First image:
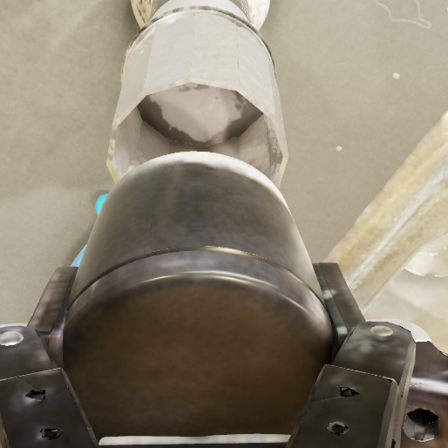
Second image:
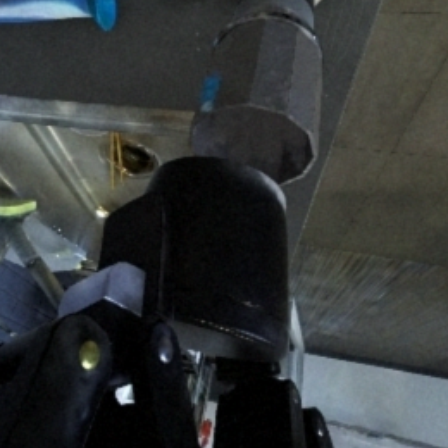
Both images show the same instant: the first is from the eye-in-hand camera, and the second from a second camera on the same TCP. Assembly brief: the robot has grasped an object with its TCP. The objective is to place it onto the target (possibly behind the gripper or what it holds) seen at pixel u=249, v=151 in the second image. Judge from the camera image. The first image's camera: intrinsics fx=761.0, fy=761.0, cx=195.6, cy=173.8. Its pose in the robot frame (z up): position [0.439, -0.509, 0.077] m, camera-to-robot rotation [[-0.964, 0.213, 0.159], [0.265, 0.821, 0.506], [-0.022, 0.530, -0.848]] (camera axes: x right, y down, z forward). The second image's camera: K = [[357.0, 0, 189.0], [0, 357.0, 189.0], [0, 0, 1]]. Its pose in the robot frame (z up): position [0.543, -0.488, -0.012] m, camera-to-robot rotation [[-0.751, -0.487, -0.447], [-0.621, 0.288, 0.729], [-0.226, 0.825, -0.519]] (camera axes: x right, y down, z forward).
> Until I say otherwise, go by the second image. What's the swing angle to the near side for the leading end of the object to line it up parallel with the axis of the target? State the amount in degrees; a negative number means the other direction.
-1
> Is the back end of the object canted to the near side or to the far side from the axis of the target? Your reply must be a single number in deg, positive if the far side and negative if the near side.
+1
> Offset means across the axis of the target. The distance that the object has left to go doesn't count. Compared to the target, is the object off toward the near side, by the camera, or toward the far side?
Toward the far side, 6.3 mm.
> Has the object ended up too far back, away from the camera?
Yes
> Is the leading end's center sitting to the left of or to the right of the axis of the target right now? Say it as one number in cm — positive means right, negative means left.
-0.90
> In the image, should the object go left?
No
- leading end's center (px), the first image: (194, 232)
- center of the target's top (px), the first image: (196, 160)
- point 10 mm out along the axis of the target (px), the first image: (195, 179)
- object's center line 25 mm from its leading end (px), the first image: (194, 297)
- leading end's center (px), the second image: (216, 194)
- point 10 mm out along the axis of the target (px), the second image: (246, 172)
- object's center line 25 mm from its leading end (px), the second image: (203, 257)
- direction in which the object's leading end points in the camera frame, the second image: [0.22, -0.84, 0.50]
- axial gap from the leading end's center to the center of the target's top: 1.82 cm
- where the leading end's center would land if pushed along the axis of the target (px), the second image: (225, 157)
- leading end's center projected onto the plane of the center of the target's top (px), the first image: (196, 193)
